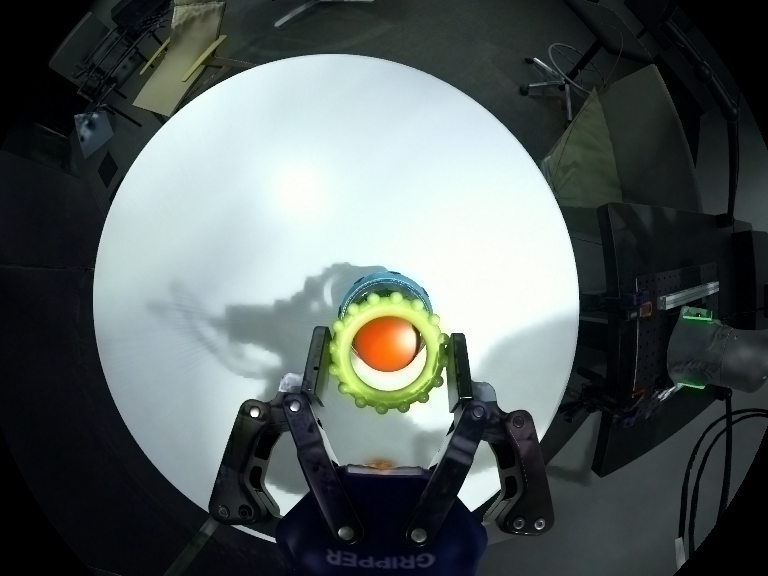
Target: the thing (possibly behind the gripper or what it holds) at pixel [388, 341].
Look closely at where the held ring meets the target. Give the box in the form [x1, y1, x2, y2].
[280, 250, 460, 430]
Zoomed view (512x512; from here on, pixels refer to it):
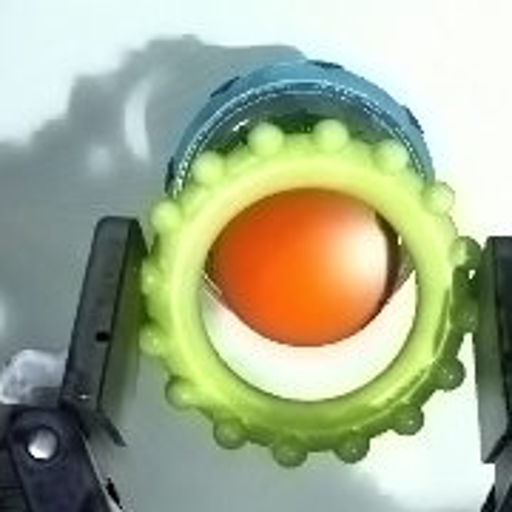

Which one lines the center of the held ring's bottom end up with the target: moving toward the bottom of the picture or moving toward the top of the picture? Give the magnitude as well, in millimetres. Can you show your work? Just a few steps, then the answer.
Leading end at [307, 291], target at [307, 260]
Gap along the axis ≈ 8.4 mm
Pushed straight on, it lands at [307, 282]
Its miss has a component of 22.4 px toward the bottom of the picture
Scale that way ≈ 4.64 px/mm
Offset = 22.4 / 4.64 = 4.8 mm
So: 4.8 mm up
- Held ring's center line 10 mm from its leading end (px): [308, 299]
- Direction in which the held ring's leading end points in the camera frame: [0.00, 0.08, 1.00]
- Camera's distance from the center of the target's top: 16.9 cm
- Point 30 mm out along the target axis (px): [309, 292]
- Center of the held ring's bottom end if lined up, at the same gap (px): [307, 267]
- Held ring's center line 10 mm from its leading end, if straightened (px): [308, 303]
